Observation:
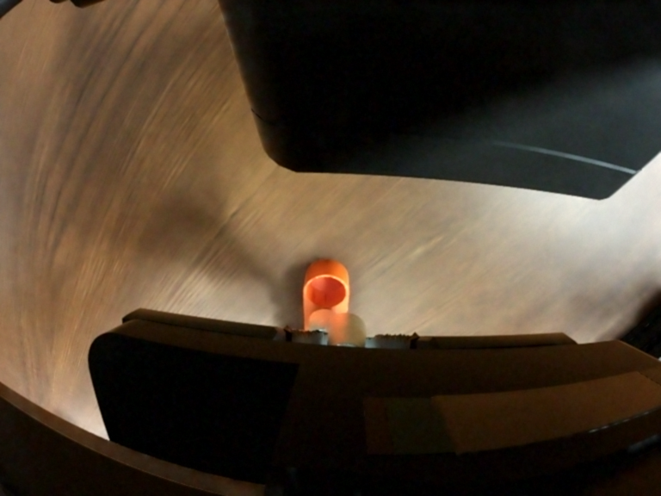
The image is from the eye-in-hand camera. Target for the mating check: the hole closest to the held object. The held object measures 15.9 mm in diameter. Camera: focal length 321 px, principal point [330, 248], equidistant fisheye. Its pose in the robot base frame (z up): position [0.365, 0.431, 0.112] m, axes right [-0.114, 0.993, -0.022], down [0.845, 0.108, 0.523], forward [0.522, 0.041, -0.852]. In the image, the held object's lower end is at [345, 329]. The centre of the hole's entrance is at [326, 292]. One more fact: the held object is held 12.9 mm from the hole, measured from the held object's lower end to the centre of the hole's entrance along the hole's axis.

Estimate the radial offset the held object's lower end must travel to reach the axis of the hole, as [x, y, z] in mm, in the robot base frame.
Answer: [-7.1, -8.9, 0.0]
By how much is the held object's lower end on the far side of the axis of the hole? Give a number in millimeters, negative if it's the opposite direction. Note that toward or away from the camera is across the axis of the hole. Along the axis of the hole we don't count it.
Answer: 8
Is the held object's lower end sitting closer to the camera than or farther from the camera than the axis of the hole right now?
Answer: farther
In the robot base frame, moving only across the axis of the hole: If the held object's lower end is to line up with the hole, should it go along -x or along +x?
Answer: -x
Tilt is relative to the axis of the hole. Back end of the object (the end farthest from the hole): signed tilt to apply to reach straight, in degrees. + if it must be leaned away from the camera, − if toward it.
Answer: 14°
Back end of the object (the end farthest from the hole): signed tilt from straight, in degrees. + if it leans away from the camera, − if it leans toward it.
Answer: -14°
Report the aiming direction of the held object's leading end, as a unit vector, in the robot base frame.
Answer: [0.24, 0.06, -0.97]
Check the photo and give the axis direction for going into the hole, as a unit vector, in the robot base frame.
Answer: [0.00, 0.00, -1.00]
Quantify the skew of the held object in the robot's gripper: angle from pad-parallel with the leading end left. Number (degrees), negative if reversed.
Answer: 1
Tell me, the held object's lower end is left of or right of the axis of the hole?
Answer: right
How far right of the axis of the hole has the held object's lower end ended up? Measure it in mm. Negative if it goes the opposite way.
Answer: 8
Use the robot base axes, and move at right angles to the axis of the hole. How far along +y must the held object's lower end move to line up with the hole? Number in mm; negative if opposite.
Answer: -9
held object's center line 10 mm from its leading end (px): [345, 344]
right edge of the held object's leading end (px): [366, 329]
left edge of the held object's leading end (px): [325, 329]
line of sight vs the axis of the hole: 40°
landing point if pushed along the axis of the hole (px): [345, 307]
